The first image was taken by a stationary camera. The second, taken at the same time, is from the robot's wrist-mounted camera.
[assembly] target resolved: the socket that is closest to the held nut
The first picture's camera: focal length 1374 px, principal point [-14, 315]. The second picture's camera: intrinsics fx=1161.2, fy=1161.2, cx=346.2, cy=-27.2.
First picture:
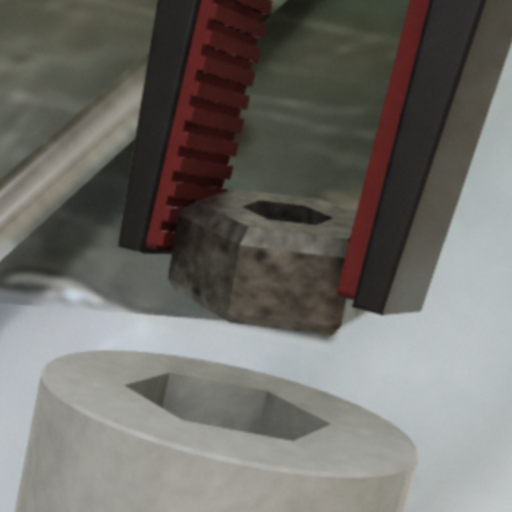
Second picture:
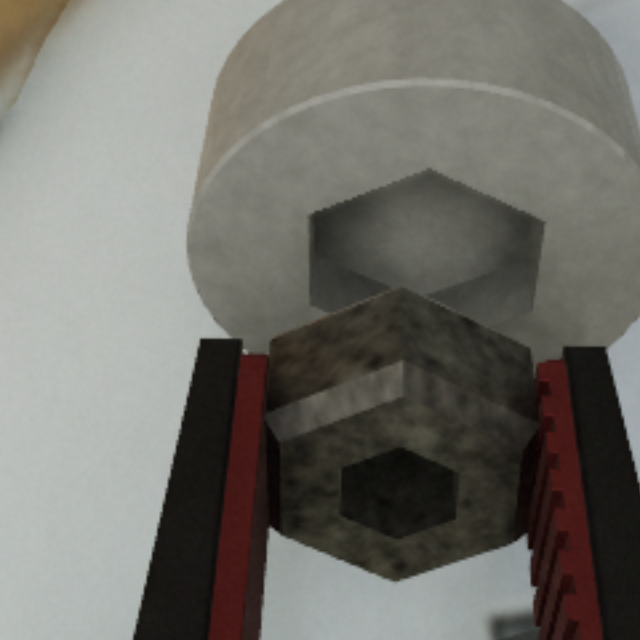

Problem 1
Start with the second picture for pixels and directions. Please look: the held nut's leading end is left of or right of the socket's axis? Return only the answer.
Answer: left

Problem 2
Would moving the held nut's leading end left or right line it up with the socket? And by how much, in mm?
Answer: right, 3.6 mm

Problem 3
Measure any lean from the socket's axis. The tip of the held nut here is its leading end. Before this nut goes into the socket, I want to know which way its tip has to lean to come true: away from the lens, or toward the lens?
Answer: Toward the lens

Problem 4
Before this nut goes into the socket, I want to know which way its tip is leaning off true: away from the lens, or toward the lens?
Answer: Away from the lens
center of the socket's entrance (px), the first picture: [227, 404]
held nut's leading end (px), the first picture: [270, 302]
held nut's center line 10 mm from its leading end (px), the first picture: [281, 244]
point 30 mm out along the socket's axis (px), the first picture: [265, 233]
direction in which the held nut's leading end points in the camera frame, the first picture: [-0.11, 0.94, 0.32]
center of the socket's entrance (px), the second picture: [423, 265]
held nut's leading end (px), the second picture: [397, 385]
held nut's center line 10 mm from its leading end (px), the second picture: [398, 453]
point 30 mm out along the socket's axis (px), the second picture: [429, 469]
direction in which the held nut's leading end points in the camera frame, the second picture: [0.03, -0.46, 0.89]
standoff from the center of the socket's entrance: 19.1 mm
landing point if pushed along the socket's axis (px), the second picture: [397, 264]
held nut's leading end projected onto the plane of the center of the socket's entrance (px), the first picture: [246, 410]
